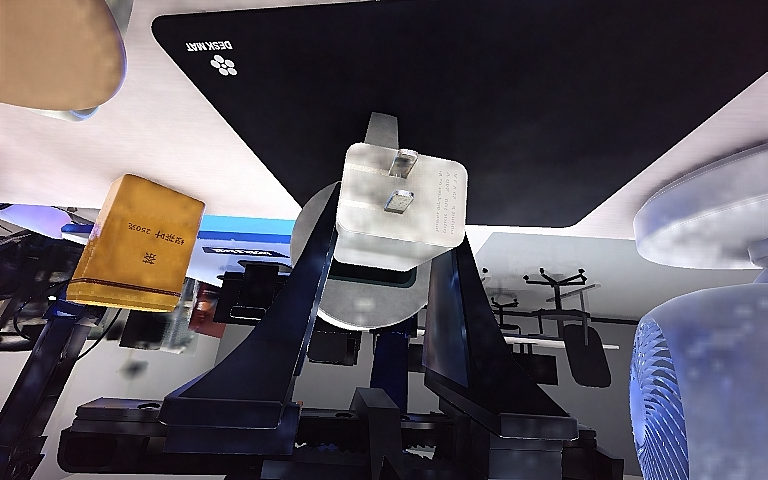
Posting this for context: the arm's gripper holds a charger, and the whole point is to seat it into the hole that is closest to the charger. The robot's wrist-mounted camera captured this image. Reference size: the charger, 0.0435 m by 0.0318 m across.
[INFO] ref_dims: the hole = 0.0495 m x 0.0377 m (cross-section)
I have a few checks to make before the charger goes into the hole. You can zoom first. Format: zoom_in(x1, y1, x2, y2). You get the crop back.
zoom_in(270, 80, 510, 320)
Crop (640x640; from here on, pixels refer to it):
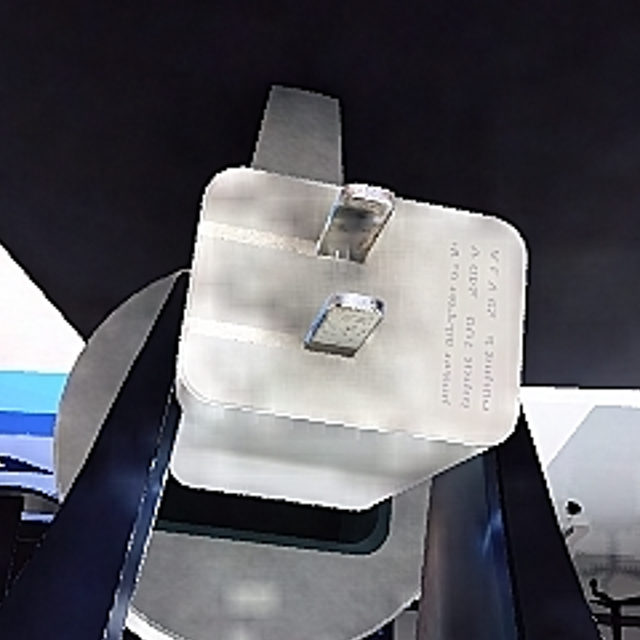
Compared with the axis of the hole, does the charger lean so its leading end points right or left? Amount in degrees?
right, 2°
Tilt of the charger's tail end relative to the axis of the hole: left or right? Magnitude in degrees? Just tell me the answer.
left, 2°
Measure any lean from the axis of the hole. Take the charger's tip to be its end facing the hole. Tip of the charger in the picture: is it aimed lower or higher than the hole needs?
higher
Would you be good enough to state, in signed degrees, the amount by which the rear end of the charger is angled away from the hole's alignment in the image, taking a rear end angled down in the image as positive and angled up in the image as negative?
+5°
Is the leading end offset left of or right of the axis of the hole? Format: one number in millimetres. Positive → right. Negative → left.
1
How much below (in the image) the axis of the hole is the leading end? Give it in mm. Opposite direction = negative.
-2
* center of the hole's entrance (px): (270, 444)
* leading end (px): (284, 422)
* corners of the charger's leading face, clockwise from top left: (188, 330), (393, 365), (380, 514), (164, 484)
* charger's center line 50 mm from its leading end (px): (336, 345)
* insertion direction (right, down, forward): [-0.21, 0.30, 0.93]
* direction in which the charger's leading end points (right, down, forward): [-0.17, 0.22, 0.96]
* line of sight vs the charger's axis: 16°
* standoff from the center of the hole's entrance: 8 mm
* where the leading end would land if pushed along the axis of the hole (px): (276, 433)
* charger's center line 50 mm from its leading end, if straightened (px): (349, 318)
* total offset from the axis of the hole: 3 mm
